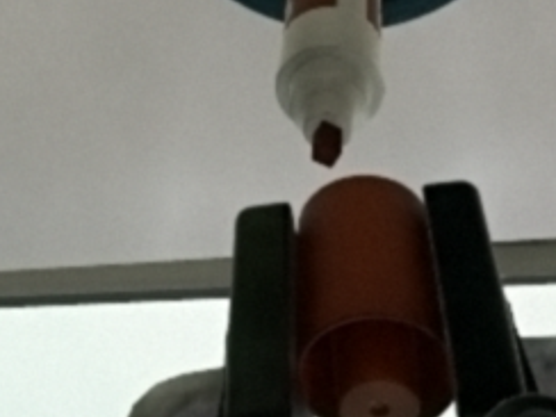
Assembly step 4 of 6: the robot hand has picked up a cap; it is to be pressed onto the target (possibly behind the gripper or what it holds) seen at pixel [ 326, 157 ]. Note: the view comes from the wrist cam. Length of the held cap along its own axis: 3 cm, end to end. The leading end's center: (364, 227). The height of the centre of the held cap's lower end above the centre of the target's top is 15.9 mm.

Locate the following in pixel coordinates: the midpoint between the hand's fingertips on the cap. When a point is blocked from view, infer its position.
(365, 247)

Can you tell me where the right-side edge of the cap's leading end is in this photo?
(431, 229)

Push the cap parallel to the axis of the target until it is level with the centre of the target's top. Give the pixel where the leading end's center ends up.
(364, 154)

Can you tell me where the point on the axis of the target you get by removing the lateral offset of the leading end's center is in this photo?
(323, 230)

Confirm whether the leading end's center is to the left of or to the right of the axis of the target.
right

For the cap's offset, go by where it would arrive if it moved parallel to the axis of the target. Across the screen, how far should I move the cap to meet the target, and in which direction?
5.6 mm to the left

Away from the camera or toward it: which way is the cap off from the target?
toward

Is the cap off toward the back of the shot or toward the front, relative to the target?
Toward the front

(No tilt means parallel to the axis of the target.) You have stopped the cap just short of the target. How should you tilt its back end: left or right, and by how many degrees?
Left, 3.1°

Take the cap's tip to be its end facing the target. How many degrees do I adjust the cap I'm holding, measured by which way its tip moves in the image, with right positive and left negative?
3.1°
